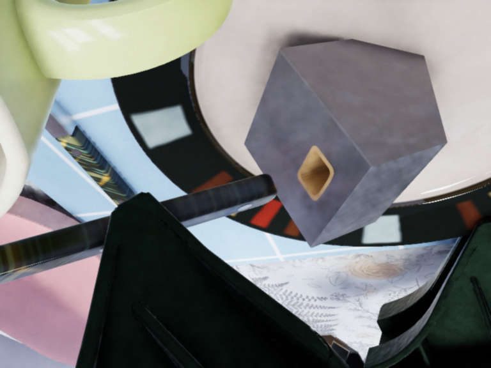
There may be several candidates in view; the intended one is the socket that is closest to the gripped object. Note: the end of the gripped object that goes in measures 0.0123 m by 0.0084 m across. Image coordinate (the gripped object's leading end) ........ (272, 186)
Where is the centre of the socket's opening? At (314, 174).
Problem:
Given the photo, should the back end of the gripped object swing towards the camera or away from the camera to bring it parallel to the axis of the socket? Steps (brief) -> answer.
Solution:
If it were straight, the gripped object would be seen about 59° from end-on
It's seen about 62° from end-on
Its back end leans 62 - 59 = 3° away from the camera, so its leading end points towards the camera
Final answer: towards

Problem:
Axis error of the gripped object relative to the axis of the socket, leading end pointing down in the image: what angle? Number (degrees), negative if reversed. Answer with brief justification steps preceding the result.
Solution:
Leading end at (272, 186)
50 mm back along its center line: (134, 226)
If it were straight, that would be at (136, 228)
The difference has a component of 2.9 px up in the image
At about 3.28 px/mm, that's 2.9 / 3.28 = 0.9 mm
Its back end leans asin(0.9 / 50) = 1° that way, so its leading end points down in the image
Final answer: 1

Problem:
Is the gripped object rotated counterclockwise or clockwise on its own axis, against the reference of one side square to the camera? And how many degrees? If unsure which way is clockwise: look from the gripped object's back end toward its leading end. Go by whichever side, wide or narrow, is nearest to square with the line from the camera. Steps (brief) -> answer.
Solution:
Across its leading end, its midline runs from (267, 176) to (276, 197)
Square to the camera, that would run from (269, 175) to (275, 197)
So it's rolled about 16° counterclockwise
Final answer: 16 deg counterclockwise

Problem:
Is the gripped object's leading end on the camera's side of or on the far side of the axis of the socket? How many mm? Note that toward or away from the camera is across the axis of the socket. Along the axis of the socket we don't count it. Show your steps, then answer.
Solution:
Leading end at (272, 186), socket at (314, 174)
Gap along the axis ≈ 9.4 mm
Pushed straight in, it lands at (293, 180)
Its miss has a component of 22.2 px away from the camera
Scale that way ≈ 1.66 px/mm
Offset = 22.2 / 1.66 = 13.4 mm
Final answer: 13.4 mm to the far side

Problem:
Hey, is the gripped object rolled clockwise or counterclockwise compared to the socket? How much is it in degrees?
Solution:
13 deg clockwise

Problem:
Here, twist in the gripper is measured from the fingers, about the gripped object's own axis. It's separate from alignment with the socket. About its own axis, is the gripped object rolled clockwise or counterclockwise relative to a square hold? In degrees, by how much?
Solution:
13 deg clockwise

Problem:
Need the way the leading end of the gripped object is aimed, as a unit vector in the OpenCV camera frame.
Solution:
[0.88, -0.24, 0.41]

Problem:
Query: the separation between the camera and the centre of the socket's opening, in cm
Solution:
15.2 cm
